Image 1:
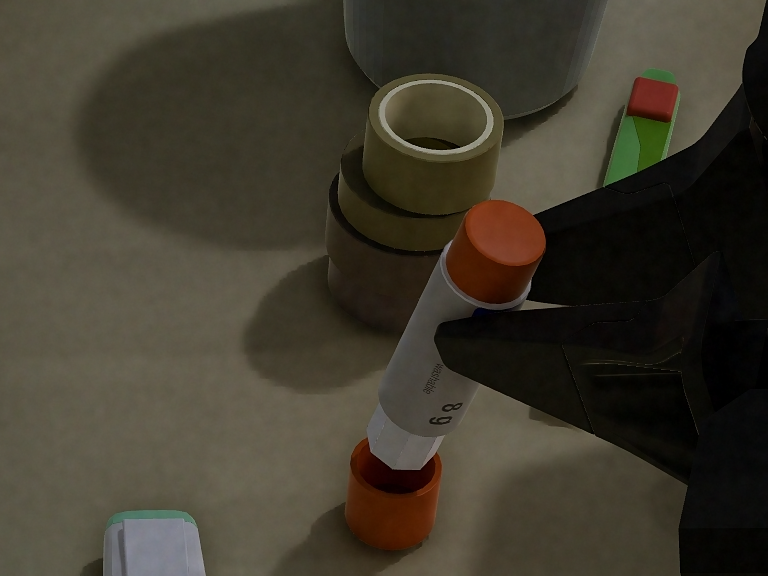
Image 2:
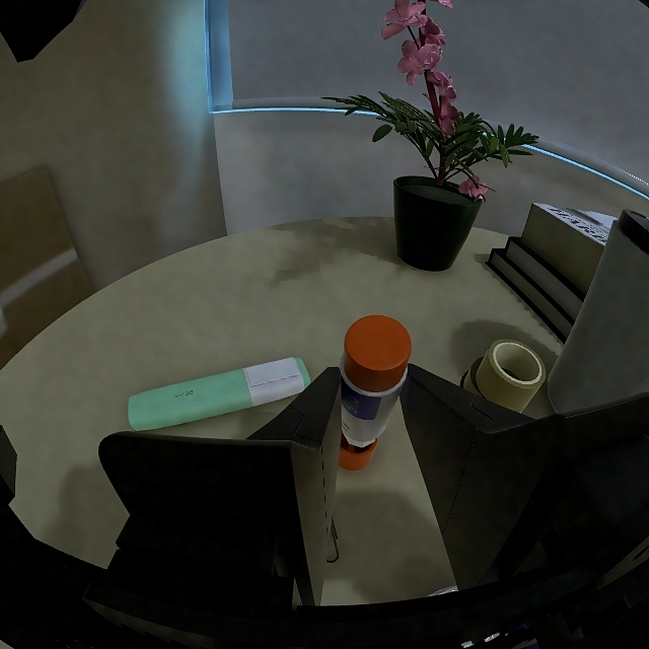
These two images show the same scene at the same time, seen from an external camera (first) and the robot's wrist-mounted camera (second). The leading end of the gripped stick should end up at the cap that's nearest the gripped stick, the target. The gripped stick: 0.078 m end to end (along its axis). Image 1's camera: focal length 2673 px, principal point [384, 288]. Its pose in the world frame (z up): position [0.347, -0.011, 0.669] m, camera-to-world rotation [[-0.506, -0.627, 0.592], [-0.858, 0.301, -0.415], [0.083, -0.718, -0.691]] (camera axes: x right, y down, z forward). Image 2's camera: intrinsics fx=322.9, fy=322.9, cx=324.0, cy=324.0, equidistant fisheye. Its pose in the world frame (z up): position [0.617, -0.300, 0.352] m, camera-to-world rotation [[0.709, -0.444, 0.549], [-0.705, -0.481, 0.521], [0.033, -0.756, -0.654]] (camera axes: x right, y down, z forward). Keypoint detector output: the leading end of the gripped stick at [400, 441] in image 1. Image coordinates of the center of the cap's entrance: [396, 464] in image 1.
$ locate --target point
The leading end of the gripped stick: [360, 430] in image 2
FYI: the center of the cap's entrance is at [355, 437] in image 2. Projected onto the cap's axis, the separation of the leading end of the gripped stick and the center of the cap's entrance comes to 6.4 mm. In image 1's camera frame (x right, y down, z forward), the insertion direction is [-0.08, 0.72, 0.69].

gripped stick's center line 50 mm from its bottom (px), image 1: [465, 311]
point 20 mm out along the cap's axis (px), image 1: [403, 405]
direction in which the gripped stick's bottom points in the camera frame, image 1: [-0.28, 0.60, 0.75]
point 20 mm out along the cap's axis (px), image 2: [360, 415]
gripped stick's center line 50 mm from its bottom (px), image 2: [369, 386]
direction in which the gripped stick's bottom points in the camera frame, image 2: [0.04, 0.59, 0.80]
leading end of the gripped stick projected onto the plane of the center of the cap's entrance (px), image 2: [359, 437]
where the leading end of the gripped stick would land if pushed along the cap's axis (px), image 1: [398, 460]
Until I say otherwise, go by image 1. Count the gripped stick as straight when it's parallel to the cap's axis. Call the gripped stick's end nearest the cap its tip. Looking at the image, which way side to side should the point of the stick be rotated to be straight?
Right
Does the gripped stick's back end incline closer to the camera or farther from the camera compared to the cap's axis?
closer
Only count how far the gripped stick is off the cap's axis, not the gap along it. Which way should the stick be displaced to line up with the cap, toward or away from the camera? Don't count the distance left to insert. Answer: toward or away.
toward
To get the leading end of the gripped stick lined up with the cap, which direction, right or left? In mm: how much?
left, 0.3 mm
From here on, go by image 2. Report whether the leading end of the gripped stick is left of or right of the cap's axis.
right
